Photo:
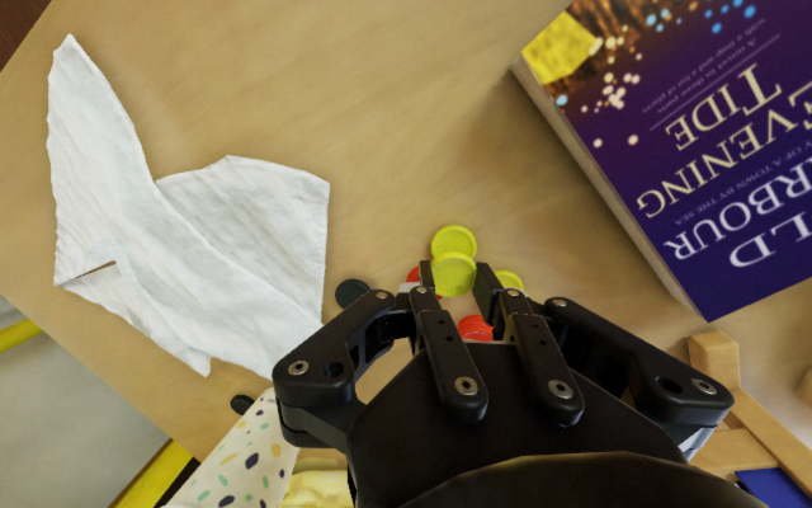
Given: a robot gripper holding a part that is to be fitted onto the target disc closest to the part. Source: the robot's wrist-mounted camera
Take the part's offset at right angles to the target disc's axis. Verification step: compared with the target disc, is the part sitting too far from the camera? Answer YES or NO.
YES

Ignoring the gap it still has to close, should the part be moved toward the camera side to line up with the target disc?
Yes

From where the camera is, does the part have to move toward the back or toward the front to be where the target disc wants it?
front

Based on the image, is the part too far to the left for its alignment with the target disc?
Yes

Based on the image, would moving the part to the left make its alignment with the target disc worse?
Yes

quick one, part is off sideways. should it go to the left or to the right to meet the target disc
to the right

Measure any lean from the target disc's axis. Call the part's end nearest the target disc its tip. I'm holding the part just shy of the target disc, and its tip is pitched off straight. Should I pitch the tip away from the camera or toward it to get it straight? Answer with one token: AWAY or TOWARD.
AWAY

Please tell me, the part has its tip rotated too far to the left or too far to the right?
Too far to the left.

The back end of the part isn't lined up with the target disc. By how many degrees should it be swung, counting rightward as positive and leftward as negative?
-6.5°

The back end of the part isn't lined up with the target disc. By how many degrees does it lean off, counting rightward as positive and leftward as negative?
+6.5°
